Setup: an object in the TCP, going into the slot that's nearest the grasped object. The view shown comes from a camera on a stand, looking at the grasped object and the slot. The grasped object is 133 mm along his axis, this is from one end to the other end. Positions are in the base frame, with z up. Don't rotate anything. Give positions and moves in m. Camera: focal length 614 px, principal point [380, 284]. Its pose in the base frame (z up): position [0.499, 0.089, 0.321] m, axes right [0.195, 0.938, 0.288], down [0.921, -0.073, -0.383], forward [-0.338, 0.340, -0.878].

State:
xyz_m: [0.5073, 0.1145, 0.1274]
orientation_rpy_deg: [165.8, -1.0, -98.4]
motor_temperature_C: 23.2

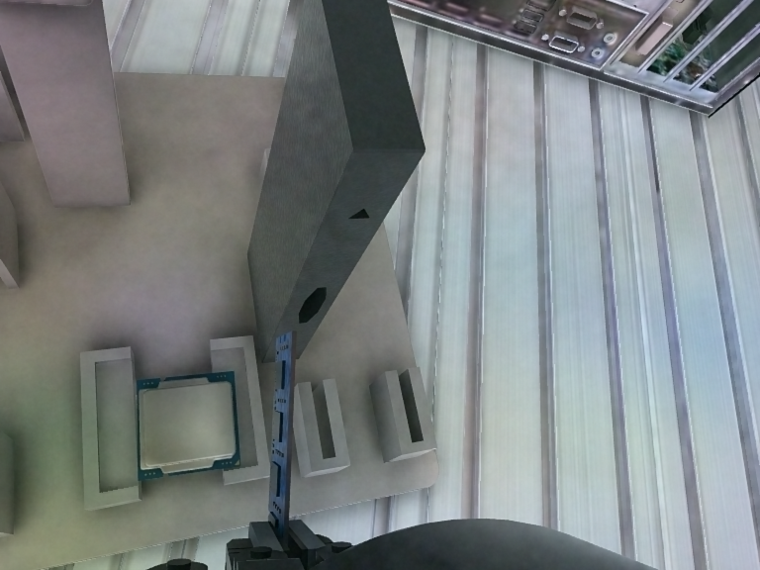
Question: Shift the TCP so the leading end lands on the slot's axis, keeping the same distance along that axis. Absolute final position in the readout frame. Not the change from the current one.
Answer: [0.5073, 0.1269, 0.1156]
